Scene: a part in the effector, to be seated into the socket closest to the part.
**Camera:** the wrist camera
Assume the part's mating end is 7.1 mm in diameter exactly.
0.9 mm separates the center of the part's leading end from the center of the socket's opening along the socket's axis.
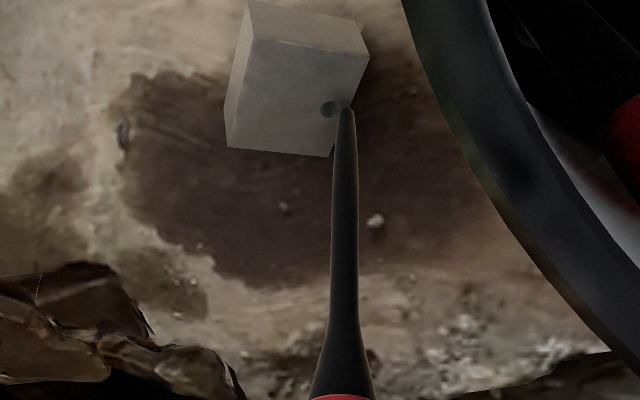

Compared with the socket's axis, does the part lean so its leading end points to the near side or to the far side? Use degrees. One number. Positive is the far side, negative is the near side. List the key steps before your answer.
If it were straight, the part would be seen about 41° from end-on
It's seen about 29° from end-on
Its tail end leans 41 - 29 = 12° to the near side, so its leading end points to the far side
Final answer: 12

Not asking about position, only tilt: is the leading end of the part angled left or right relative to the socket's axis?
right

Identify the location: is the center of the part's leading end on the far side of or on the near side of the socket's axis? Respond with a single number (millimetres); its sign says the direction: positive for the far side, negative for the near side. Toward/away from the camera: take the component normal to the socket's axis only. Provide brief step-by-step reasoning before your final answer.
Leading end at (346, 109), socket at (330, 109)
Gap along the axis ≈ 0.9 mm
Pushed straight in, it lands at (346, 108)
Its miss has a component of 4.0 px to the far side
Scale that way ≈ 2.05 px/mm
Offset = 4.0 / 2.05 = 2.0 mm
Final answer: 2.0

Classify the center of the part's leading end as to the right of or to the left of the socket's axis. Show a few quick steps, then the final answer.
Leading end at (346, 109), socket at (330, 109)
Gap along the axis ≈ 0.9 mm
Pushed straight in, it lands at (346, 108)
Its miss has a component of 15.5 px right
Scale that way ≈ 2.68 px/mm
Offset = 15.5 / 2.68 = 5.8 mm
Final answer: right

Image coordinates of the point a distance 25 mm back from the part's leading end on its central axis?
(346, 146)

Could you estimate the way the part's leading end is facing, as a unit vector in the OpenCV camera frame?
[0.05, -0.63, 0.78]

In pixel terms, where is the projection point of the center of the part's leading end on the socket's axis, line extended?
(330, 110)
